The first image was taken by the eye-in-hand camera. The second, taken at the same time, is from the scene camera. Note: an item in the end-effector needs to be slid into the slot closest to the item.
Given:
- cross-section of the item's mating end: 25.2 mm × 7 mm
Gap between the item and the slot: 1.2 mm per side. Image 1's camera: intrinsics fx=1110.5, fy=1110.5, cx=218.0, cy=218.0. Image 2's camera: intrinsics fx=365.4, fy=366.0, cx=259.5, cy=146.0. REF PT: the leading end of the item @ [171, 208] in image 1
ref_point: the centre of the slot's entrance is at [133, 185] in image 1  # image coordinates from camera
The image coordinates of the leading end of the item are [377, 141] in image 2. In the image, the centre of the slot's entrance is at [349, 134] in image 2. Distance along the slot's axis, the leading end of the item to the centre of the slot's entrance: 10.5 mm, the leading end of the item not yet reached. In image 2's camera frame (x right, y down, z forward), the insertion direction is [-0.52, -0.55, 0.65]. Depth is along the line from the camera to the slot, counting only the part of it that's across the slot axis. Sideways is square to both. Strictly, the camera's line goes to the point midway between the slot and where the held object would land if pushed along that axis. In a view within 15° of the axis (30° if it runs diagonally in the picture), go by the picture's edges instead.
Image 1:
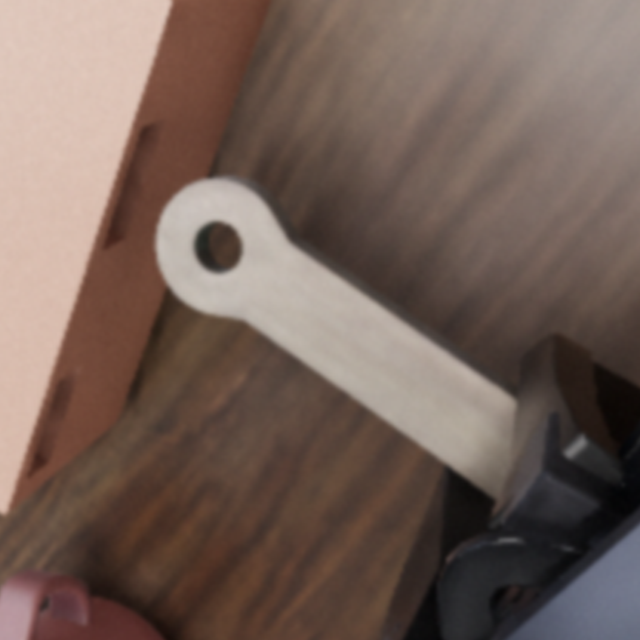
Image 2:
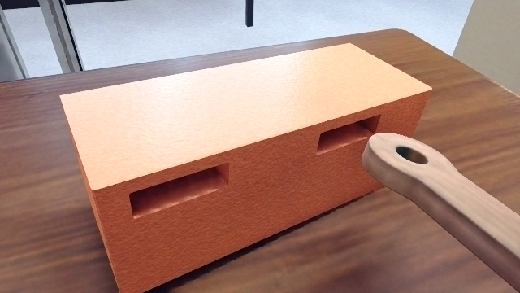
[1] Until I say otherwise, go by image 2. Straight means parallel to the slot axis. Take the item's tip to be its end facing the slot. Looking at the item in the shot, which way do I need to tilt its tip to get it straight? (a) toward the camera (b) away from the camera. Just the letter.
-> a

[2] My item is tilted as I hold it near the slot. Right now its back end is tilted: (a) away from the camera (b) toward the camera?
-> b

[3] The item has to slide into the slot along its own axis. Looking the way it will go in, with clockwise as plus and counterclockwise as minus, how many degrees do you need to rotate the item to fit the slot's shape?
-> -11°

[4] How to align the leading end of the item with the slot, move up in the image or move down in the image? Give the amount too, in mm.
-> Down, 3.8 mm

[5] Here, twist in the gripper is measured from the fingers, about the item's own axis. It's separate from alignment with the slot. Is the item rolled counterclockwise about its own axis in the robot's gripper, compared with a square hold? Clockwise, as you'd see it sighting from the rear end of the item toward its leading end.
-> No
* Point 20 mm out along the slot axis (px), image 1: [220, 233]
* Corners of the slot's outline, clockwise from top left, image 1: [141, 127], [165, 117], [125, 238], [100, 251]
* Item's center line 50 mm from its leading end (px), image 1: [393, 363]
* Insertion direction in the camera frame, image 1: [-0.84, -0.46, 0.28]
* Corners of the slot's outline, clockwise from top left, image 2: [320, 133], [381, 113], [374, 135], [315, 155]
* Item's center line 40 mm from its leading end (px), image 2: [489, 228]
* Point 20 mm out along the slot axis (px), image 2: [393, 169]
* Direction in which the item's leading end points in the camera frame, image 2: [-0.45, -0.53, 0.72]
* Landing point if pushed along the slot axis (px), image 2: [355, 124]
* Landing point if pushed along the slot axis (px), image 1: [125, 183]
